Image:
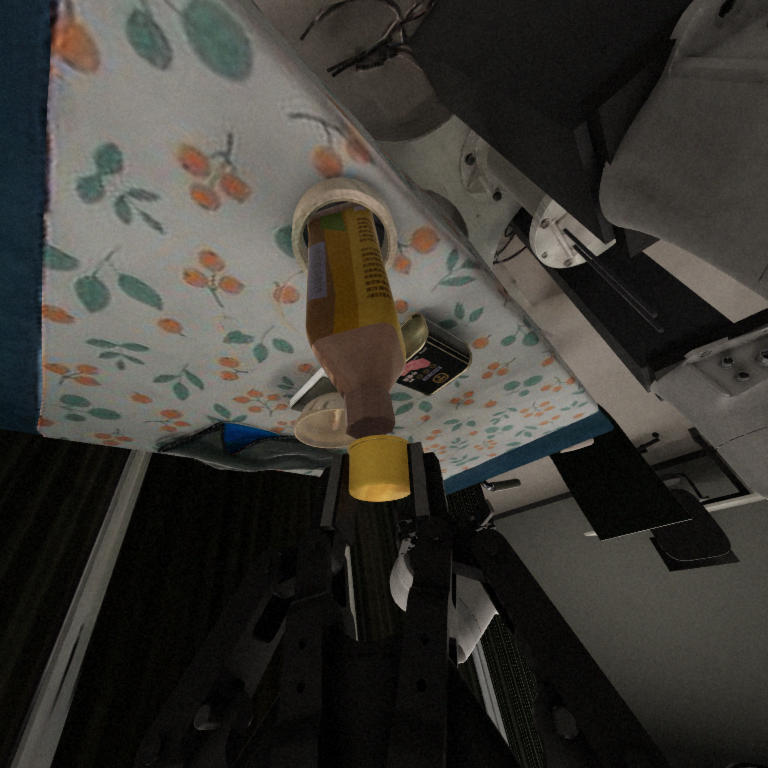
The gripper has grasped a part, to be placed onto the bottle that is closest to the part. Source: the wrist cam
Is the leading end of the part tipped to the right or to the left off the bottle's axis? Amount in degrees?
6 deg right
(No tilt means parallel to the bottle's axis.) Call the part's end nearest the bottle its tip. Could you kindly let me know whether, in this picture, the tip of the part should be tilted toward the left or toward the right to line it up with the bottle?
The tip should be tilted toward the left.
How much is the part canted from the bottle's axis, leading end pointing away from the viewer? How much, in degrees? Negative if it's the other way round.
0
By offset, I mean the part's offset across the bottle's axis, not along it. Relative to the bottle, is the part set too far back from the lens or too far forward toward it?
Too far back from the lens, 4 mm.
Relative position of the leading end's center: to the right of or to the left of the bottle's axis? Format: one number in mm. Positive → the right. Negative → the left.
+3
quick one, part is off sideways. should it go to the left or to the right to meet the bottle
to the left
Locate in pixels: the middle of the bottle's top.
(370, 428)
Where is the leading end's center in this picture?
(379, 449)
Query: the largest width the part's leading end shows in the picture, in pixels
63
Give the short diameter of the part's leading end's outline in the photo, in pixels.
27
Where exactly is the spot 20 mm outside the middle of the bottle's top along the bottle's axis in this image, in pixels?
(375, 465)
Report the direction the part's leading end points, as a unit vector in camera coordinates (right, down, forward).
[-0.04, -0.80, 0.60]
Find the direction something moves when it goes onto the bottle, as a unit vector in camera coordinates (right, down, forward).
[-0.14, -0.80, 0.59]
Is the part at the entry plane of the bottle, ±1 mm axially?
No
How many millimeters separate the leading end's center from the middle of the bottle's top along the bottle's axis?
10 mm
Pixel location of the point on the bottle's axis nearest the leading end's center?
(373, 447)
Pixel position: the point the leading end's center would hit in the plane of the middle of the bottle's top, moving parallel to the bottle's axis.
(377, 431)
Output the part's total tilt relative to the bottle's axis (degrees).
6
